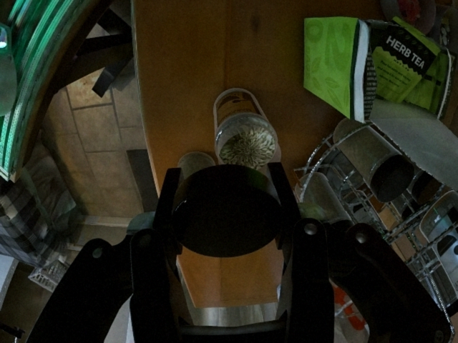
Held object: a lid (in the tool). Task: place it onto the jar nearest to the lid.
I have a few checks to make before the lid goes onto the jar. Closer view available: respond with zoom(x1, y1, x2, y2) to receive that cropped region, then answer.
zoom(80, 40, 330, 290)
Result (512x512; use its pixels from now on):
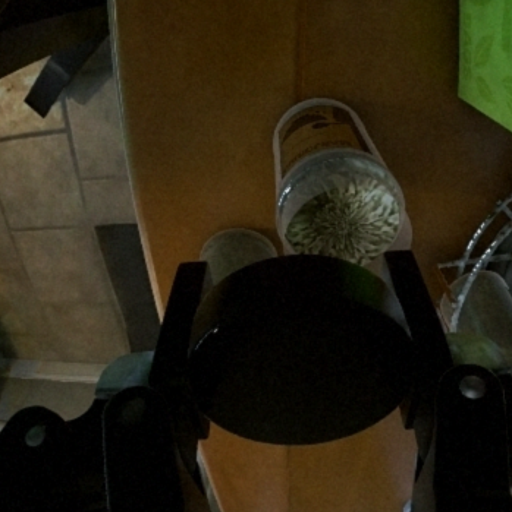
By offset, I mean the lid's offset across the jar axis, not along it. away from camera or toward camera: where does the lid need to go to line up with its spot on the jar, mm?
away from camera, 10 mm
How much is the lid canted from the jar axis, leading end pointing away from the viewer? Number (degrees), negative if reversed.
1.2
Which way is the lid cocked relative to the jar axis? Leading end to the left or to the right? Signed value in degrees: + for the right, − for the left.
-0.2
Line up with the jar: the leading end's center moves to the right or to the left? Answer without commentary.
Right
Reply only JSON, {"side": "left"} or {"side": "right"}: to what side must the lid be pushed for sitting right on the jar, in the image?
{"side": "right"}
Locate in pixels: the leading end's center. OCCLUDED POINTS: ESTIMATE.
(299, 341)
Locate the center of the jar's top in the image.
(343, 225)
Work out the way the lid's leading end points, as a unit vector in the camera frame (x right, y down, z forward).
[-0.07, -0.59, 0.80]
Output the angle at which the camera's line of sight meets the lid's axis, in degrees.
46.1
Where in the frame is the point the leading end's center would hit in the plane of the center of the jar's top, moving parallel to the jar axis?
(287, 207)
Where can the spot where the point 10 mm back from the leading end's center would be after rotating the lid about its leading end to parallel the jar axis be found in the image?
(302, 379)
